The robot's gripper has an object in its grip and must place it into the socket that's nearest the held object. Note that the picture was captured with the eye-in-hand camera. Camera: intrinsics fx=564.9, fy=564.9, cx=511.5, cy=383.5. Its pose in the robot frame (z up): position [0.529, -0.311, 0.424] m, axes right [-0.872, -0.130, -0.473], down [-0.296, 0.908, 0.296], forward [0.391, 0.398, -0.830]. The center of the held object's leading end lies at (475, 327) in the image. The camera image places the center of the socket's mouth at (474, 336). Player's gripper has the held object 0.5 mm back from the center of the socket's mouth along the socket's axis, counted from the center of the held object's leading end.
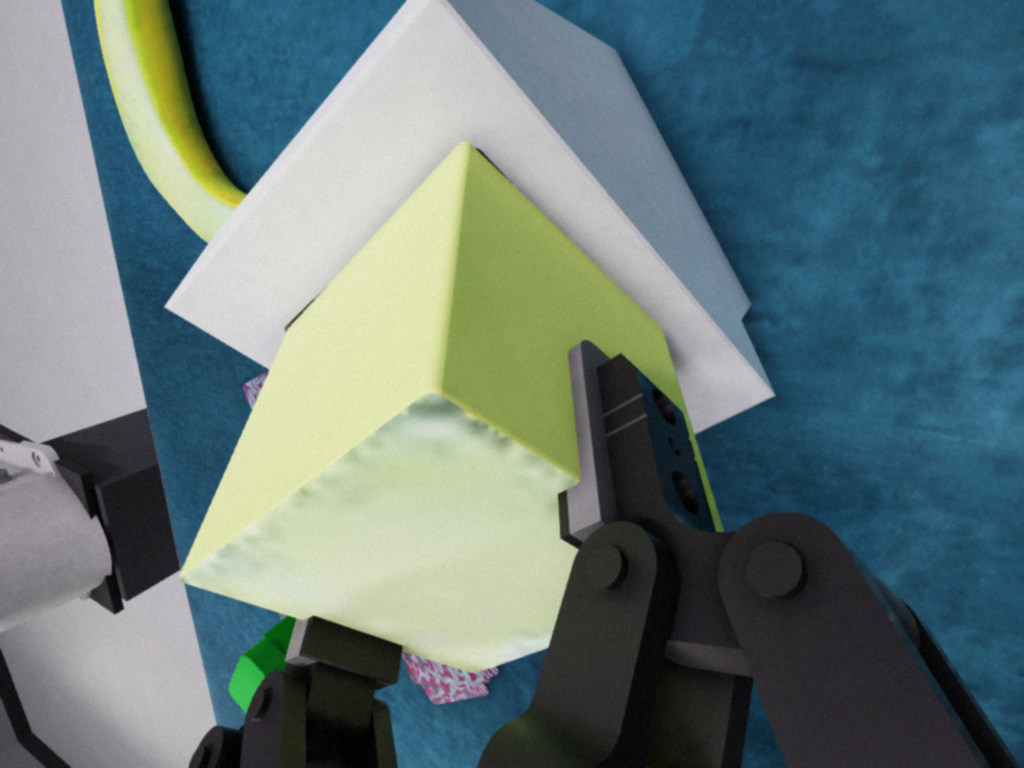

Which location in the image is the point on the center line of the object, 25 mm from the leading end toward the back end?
(470, 397)
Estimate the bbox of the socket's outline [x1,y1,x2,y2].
[280, 143, 664, 454]
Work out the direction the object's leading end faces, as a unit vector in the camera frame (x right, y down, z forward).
[0.00, -0.72, 0.70]
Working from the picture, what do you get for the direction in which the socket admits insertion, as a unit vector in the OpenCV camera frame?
[0.00, -0.71, 0.70]
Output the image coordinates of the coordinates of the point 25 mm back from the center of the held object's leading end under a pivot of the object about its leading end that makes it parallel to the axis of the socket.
(470, 397)
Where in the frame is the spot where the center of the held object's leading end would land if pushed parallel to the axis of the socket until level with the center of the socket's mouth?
(475, 326)
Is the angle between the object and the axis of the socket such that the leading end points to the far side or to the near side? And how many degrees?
0°
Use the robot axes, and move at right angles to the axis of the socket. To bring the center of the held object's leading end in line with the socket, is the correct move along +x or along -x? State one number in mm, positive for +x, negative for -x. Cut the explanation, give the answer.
0
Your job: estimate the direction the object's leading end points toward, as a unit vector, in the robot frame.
[0.49, -0.37, -0.79]
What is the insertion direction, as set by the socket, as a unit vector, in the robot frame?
[0.49, -0.36, -0.79]
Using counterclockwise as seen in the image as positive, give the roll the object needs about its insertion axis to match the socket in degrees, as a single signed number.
-3
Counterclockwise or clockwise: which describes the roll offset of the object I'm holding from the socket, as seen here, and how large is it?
Counterclockwise, 3°.
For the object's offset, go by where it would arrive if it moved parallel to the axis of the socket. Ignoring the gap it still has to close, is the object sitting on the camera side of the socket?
Yes
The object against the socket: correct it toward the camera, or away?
away
